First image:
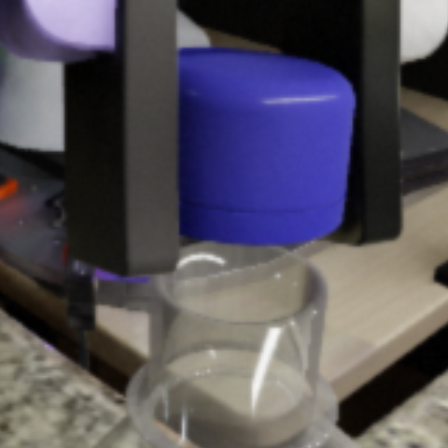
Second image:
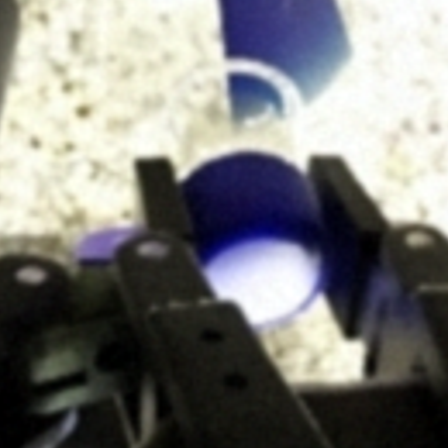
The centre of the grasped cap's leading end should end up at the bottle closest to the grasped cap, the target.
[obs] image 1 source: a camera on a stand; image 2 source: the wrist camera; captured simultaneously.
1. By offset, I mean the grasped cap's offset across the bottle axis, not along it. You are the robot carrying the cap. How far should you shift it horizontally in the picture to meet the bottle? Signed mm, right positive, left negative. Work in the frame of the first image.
+2 mm
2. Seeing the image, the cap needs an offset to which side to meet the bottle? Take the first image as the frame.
The right
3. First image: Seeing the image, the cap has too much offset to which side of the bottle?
The left
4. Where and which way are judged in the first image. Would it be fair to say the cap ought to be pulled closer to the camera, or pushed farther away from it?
pulled
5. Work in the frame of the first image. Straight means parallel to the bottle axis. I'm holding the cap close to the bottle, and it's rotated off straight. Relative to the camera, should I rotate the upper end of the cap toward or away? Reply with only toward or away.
toward
